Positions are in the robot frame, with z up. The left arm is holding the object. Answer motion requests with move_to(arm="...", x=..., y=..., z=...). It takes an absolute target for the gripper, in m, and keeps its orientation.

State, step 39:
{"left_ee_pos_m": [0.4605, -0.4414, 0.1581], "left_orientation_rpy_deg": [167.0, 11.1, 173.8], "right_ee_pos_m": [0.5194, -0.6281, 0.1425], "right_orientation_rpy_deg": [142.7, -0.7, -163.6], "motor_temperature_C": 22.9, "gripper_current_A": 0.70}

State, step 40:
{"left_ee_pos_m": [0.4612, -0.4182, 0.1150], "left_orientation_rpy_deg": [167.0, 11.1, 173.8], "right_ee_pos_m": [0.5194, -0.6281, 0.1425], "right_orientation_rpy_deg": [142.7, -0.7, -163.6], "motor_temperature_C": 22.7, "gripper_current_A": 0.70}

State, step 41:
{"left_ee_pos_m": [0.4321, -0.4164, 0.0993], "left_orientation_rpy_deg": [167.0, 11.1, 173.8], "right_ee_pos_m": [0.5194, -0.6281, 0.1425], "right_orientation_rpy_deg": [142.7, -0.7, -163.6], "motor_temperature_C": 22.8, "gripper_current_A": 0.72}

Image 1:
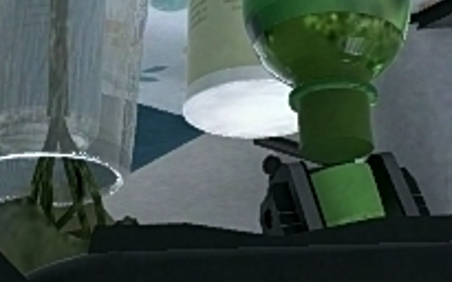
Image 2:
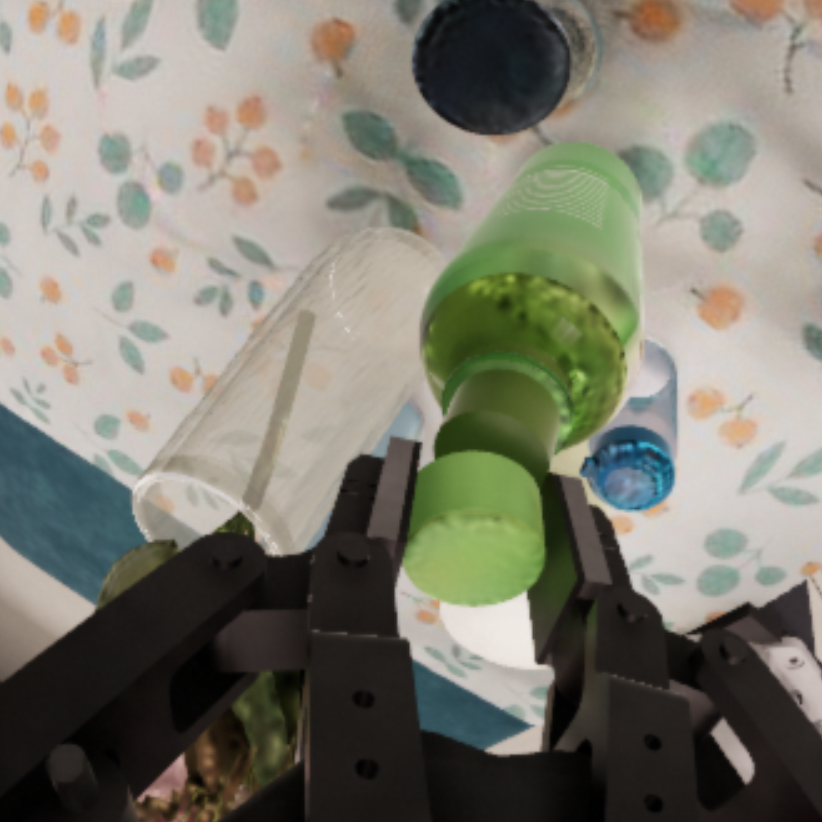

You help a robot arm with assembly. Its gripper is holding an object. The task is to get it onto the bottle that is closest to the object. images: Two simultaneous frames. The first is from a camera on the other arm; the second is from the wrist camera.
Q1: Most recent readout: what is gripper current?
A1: 0.72 A

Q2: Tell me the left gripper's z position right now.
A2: 0.0993 m

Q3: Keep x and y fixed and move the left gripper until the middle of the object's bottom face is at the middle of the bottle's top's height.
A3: move_to(arm="left", x=0.4321, y=-0.4164, z=0.0912)
